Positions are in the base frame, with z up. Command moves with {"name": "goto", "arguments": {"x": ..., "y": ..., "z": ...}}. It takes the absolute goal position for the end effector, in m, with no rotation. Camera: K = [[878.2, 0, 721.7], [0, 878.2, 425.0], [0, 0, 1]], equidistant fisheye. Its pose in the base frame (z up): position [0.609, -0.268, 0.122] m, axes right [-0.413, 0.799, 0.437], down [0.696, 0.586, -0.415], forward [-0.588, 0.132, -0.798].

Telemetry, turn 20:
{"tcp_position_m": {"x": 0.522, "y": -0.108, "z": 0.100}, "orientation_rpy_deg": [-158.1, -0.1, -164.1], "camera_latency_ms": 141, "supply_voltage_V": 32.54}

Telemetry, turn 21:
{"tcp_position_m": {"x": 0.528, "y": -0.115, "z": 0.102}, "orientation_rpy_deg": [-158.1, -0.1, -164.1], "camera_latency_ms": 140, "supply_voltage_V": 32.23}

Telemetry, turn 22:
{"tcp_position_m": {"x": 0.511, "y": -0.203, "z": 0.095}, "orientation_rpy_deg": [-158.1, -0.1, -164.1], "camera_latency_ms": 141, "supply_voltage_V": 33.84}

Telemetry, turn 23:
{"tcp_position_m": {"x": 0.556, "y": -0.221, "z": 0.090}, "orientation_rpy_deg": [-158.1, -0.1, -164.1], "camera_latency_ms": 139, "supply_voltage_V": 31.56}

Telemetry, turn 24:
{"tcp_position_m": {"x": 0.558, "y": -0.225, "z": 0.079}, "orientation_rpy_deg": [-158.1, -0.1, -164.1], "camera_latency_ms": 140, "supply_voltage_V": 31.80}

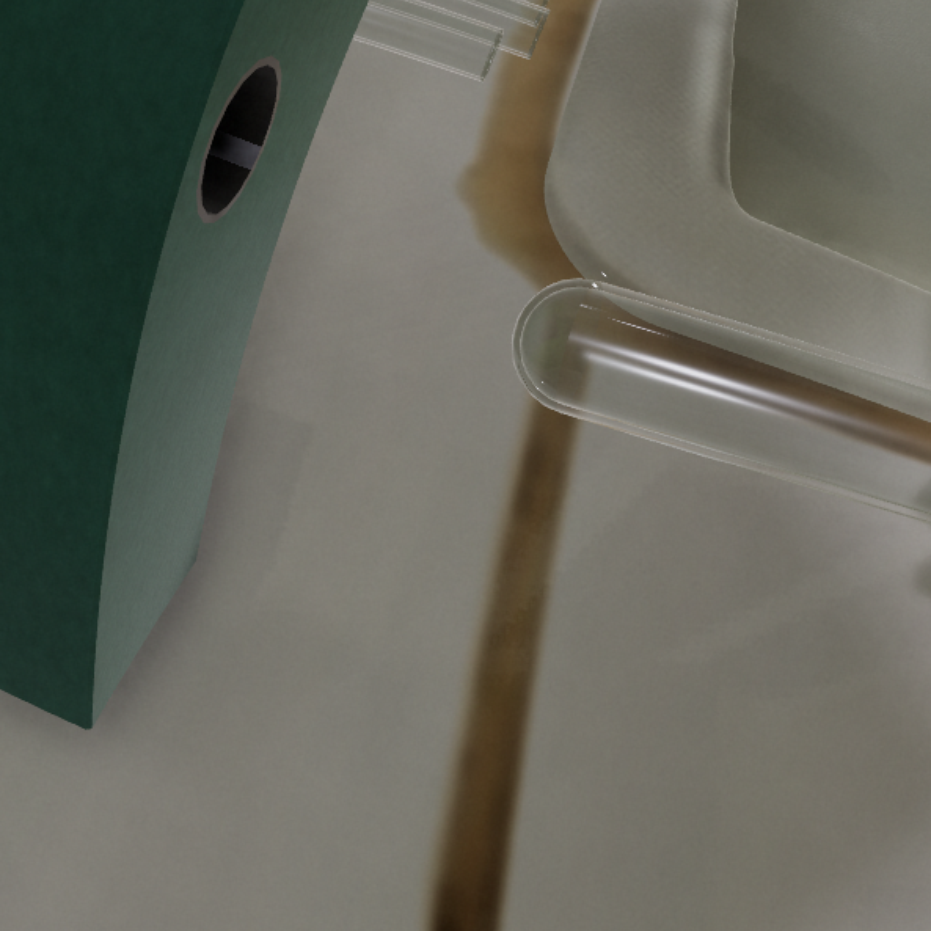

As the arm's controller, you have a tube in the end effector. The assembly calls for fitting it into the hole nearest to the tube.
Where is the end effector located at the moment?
{"x": 0.558, "y": -0.225, "z": 0.079}
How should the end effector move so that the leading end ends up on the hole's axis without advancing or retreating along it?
{"name": "goto", "arguments": {"x": 0.552, "y": -0.227, "z": 0.081}}
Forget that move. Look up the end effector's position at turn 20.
{"x": 0.522, "y": -0.108, "z": 0.100}
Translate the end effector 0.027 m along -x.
{"name": "goto", "arguments": {"x": 0.531, "y": -0.225, "z": 0.079}}
